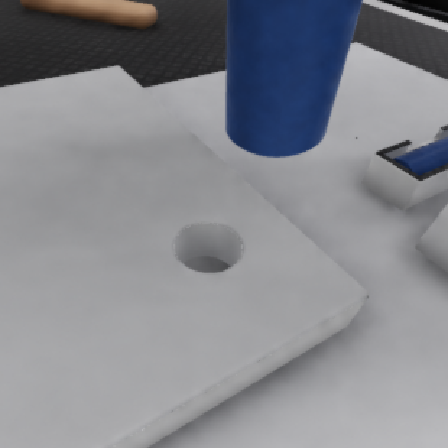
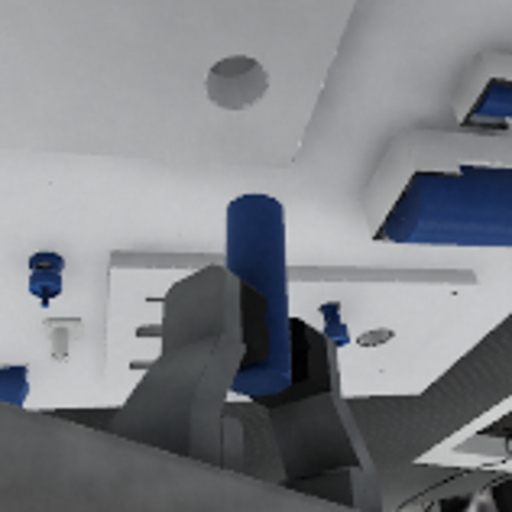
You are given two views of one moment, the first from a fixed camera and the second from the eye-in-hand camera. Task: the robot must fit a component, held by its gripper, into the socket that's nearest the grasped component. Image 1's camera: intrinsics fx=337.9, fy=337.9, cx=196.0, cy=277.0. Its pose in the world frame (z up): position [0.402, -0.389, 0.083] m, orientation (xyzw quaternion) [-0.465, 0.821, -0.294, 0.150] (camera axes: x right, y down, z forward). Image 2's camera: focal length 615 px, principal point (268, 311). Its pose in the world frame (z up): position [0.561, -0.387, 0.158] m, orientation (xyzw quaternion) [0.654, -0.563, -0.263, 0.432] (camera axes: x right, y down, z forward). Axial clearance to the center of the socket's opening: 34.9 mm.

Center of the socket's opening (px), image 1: (208, 244)
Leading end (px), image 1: (274, 128)
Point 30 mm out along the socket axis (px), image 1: (217, 130)
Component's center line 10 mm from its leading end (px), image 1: (284, 58)
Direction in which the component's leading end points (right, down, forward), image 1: [0.06, 0.56, 0.83]
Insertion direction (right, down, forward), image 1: [-0.03, 0.62, 0.78]
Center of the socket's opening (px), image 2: (236, 84)
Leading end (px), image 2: (254, 211)
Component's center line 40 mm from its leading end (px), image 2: (256, 347)
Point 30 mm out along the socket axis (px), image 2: (251, 166)
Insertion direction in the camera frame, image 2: [-0.14, -0.86, 0.49]
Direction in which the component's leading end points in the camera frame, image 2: [-0.02, -0.87, 0.50]
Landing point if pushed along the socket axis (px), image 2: (239, 117)
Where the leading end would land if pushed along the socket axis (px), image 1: (244, 270)

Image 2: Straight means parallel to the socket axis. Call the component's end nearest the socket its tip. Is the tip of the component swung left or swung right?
It's swung right.

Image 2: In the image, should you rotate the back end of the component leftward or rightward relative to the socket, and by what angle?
Rightward, 7°

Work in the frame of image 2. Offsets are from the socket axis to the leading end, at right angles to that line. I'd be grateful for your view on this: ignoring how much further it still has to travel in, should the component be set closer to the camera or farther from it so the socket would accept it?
closer

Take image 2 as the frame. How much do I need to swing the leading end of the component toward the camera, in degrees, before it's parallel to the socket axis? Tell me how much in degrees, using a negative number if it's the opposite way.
1
